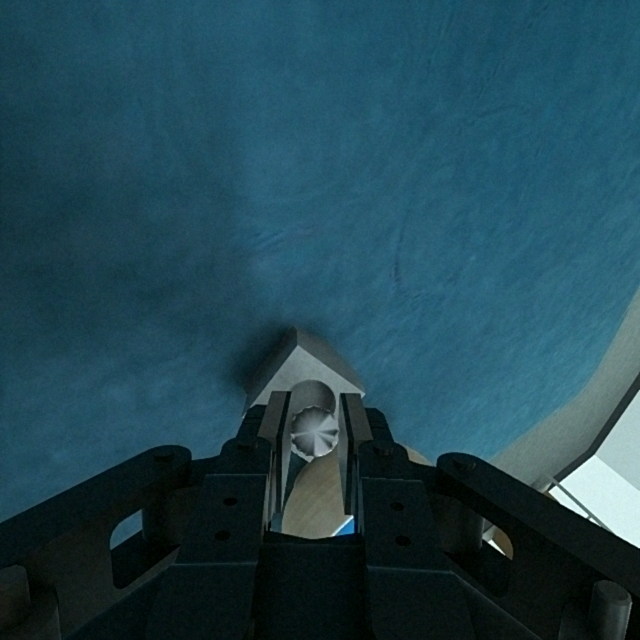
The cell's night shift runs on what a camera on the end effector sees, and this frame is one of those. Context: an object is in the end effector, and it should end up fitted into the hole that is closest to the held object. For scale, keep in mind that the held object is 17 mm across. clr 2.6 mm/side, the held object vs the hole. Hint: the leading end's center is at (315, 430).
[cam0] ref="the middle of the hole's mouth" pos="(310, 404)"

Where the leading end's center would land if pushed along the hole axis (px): (311, 393)
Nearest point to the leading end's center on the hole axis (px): (313, 443)
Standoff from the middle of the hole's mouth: 36.0 mm
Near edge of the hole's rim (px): (307, 379)
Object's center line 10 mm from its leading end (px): (314, 431)
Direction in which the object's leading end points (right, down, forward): [0.00, 0.22, 0.97]
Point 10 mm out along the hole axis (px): (311, 413)

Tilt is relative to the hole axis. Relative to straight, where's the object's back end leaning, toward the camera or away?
It's leaning toward the camera.
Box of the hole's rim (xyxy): [284, 379, 335, 428]

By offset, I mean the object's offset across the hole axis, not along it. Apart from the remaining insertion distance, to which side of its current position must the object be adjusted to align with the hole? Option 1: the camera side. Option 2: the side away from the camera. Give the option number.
2
